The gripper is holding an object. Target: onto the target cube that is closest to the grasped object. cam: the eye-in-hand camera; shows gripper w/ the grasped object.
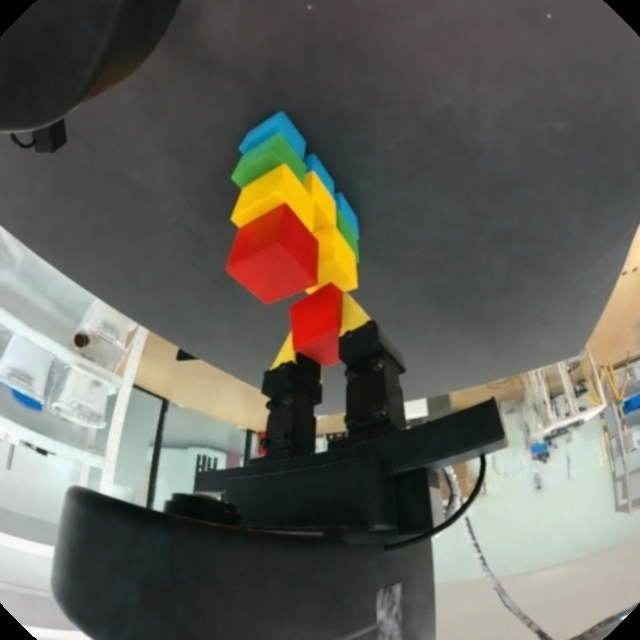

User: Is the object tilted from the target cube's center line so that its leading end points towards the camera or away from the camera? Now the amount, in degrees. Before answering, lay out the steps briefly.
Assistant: If it were straight, the object would be seen about 54° from end-on
It's seen about 53° from end-on
Its tail end leans 54 - 53 = 1° towards the camera, so its leading end points away from the camera
Answer: Away, 1°
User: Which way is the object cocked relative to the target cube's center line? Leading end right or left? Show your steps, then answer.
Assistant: Leading end at (325, 305)
20 mm back along its center line: (330, 334)
If it were straight, that would be at (325, 335)
The difference has a component of 4.5 px right
At about 1.85 px/mm, that's 4.5 / 1.85 = 2.4 mm
Its tail end leans asin(2.4 / 20) = 7° that way, so its leading end points left
Answer: Left
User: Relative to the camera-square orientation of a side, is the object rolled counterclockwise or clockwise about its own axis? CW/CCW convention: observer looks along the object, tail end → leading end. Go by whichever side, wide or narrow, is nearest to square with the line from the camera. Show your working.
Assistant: Across its leading end, its midline runs from (306, 316) to (346, 293)
Square to the camera, that would run from (300, 309) to (351, 301)
So it's rolled about 33° counterclockwise
Answer: Counterclockwise
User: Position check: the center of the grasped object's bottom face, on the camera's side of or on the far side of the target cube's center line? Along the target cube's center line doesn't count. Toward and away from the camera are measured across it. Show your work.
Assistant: Leading end at (325, 305), target cube at (324, 282)
Gap along the axis ≈ 13.9 mm
Pushed straight on, it lands at (325, 286)
Its miss has a component of 4.6 px away from the camera
Scale that way ≈ 1.07 px/mm
Offset = 4.6 / 1.07 = 4.3 mm
Answer: Far side
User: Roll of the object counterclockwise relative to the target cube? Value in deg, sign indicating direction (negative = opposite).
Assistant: +8
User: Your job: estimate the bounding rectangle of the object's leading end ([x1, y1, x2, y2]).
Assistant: [289, 280, 361, 325]
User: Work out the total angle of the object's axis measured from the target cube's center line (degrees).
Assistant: 7°
